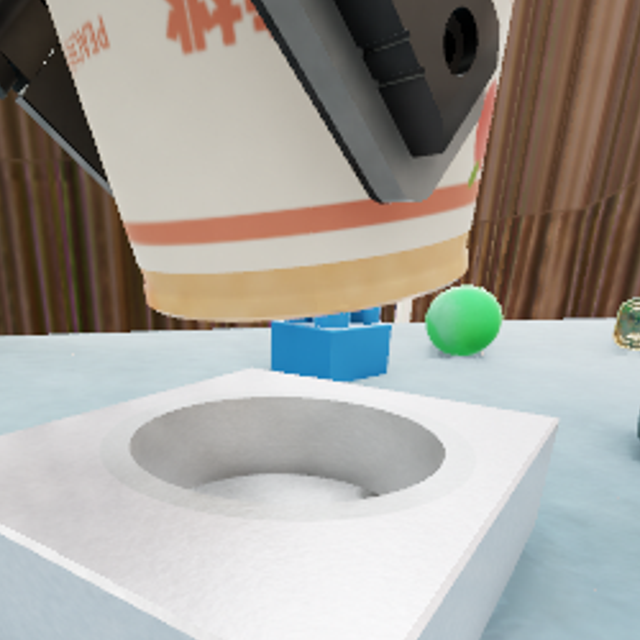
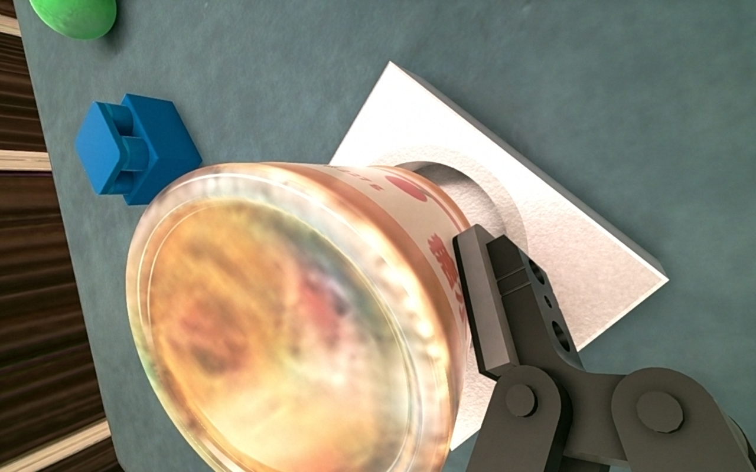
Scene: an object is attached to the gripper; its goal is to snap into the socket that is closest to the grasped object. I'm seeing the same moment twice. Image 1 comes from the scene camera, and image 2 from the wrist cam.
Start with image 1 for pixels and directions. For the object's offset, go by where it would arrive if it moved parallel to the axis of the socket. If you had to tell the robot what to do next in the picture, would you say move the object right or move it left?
I'd say move it left.
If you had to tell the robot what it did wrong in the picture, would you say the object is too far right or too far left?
I'd say it's too far right.
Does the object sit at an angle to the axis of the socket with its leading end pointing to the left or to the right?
Right
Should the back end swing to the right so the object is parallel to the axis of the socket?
Yes
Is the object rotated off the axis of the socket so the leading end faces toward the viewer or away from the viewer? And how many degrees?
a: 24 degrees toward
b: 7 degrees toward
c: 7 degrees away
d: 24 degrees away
c
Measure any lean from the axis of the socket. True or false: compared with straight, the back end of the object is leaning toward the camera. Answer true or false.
true
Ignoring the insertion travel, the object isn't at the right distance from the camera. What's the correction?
Move it farther from the camera.
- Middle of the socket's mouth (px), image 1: (286, 435)
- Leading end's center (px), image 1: (302, 280)
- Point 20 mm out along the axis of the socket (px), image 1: (288, 363)
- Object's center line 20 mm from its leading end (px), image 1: (295, 186)
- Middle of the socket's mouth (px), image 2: (417, 251)
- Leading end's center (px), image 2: (382, 264)
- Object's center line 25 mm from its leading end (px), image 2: (350, 289)
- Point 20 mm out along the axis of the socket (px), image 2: (397, 259)
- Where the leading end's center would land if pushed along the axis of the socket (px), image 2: (427, 248)
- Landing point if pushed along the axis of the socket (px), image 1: (296, 442)
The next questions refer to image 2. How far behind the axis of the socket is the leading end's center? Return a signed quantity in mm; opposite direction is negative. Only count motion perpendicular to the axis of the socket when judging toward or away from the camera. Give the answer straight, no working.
-5.7
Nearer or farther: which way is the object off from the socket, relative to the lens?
Nearer
